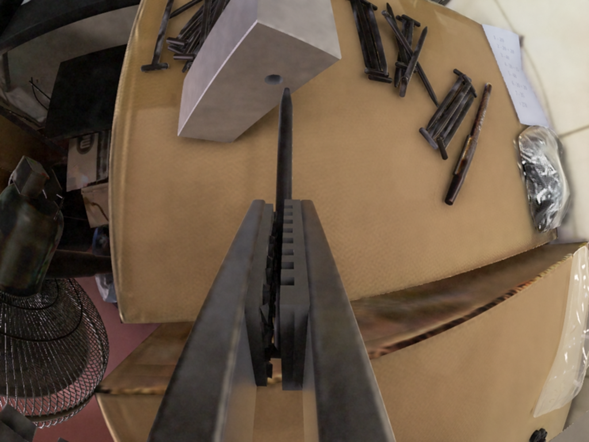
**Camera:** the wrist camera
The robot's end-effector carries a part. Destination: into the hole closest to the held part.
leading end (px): (286, 88)
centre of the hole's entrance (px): (273, 79)
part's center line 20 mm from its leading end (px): (285, 134)
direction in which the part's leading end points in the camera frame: [0.01, -0.98, 0.20]
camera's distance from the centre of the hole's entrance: 10.2 cm
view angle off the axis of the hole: 55°
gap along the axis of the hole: 4 mm
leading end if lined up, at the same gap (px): (273, 88)
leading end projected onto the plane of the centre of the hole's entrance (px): (286, 80)
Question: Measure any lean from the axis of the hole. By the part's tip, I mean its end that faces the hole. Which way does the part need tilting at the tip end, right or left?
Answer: Left
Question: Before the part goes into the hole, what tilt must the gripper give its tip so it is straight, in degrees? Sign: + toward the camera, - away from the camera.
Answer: +7°
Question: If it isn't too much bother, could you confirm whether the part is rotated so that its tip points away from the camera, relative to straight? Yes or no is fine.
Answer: Yes
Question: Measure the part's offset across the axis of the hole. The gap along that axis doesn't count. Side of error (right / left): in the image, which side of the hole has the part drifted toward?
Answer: Right
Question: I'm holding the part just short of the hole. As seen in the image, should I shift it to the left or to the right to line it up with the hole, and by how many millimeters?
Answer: To the left, 5 mm
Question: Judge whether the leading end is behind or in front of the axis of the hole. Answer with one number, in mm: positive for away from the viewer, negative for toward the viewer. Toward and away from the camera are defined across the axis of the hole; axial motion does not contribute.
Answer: 0
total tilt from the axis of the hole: 8°
